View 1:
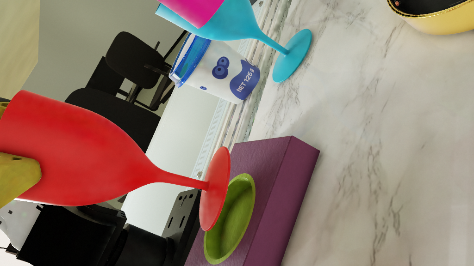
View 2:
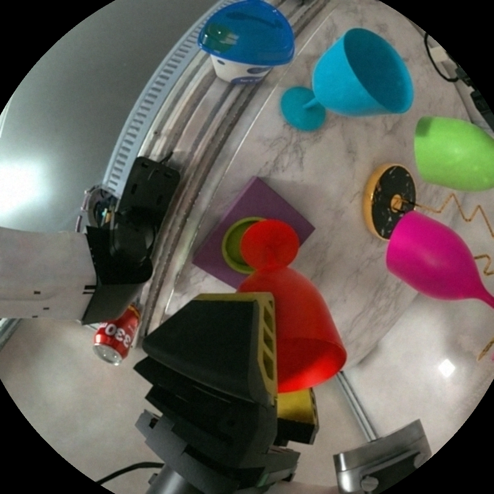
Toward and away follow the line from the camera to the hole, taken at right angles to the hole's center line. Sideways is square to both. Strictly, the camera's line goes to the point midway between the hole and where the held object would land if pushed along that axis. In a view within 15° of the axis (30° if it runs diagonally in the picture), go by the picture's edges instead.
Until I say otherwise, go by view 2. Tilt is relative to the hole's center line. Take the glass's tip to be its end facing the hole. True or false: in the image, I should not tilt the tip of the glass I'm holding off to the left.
False
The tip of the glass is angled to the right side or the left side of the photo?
It is angled to the right side.
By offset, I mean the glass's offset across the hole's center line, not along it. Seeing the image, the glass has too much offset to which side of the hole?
The right
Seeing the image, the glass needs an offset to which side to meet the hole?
The left
